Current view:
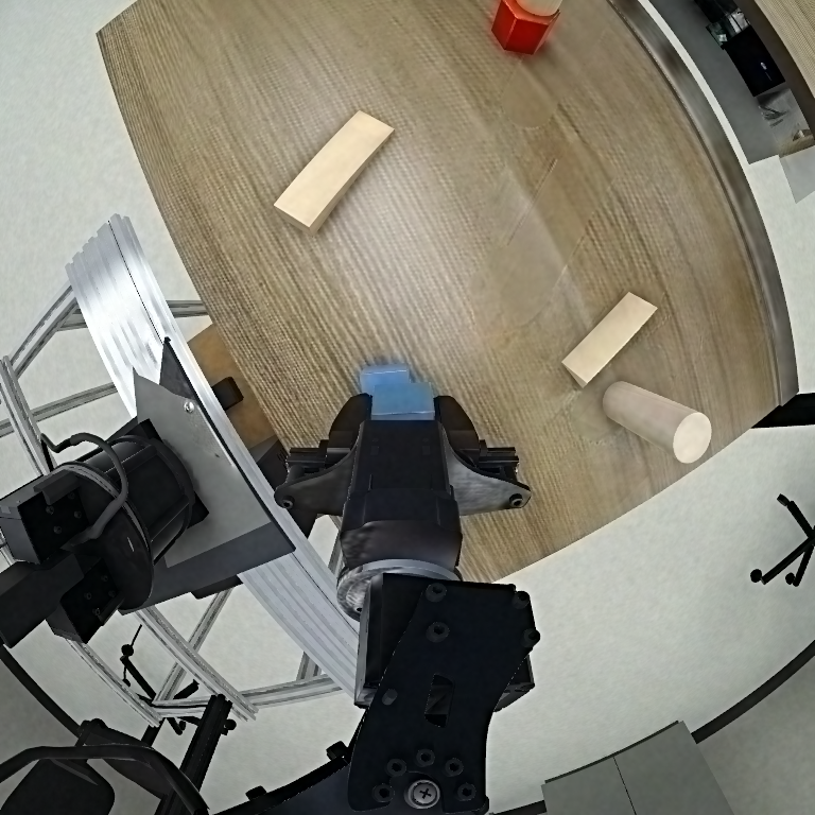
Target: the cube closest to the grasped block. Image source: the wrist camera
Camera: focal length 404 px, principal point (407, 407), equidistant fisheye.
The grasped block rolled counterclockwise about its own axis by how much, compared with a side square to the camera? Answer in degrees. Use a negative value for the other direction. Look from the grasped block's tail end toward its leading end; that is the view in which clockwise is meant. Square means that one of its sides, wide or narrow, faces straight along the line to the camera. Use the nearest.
3

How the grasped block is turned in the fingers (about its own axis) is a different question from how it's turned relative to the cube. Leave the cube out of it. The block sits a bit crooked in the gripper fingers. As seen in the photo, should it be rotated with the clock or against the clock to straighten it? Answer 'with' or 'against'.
with

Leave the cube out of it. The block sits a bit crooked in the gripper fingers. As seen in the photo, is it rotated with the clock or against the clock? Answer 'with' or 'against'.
against

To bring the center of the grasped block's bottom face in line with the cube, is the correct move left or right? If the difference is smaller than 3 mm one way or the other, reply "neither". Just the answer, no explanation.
left

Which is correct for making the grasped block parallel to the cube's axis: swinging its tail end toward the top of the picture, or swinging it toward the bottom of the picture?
up

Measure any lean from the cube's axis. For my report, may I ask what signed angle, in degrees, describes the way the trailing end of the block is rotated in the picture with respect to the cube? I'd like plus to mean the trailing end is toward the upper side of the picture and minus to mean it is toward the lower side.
-17°

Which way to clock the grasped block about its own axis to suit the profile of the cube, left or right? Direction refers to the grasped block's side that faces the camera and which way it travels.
left

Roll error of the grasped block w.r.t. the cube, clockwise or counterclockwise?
clockwise
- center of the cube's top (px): (386, 396)
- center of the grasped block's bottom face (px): (403, 406)
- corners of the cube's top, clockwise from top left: (358, 373), (408, 368), (413, 419), (364, 423)
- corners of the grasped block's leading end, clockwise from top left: (373, 383), (431, 381), (431, 428), (378, 430)
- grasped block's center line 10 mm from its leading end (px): (403, 416)
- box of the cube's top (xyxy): [358, 368, 413, 423]
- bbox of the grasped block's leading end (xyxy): [373, 381, 431, 430]
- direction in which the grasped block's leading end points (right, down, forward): [-0.01, -0.51, 0.86]

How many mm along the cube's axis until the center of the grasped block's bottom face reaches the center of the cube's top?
Can't tell exactly when looking along the axis: about 19 to 44 mm. A side view would help.
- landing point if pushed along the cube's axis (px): (404, 397)
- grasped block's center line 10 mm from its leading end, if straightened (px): (403, 411)
